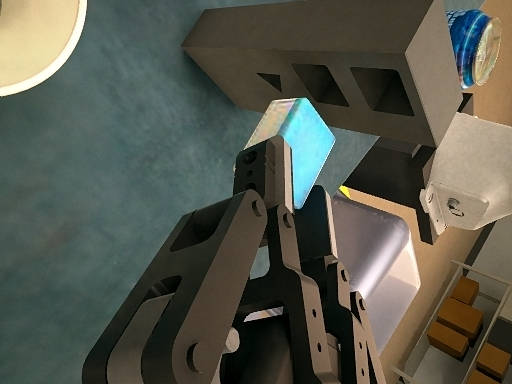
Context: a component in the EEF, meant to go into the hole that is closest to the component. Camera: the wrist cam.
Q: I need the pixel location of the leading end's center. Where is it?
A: x=305, y=118
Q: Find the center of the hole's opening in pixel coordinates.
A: x=320, y=85
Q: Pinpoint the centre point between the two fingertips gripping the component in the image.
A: x=287, y=182
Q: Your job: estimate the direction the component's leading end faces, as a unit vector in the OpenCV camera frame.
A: [0.46, -0.84, 0.28]
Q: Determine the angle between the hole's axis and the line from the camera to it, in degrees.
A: 63
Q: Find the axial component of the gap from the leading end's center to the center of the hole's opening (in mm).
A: 21.4
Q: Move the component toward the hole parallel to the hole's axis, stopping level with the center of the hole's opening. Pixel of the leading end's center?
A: x=325, y=83
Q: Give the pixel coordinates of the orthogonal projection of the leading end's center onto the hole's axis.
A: x=300, y=119
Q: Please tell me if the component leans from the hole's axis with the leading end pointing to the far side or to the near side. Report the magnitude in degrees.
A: 8° to the far side
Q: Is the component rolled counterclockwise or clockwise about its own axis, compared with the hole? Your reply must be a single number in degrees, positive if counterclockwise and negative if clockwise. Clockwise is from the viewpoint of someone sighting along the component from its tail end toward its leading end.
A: 7
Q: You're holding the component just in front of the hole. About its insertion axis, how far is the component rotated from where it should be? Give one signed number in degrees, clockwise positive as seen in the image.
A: -7°
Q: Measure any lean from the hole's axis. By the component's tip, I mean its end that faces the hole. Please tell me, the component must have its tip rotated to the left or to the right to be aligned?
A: To the right.
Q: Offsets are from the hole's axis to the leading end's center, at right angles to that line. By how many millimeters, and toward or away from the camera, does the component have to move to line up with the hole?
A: 4.2 mm away from the camera.
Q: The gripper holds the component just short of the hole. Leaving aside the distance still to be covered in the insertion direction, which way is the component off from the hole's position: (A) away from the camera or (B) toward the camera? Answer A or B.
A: B
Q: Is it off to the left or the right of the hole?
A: right
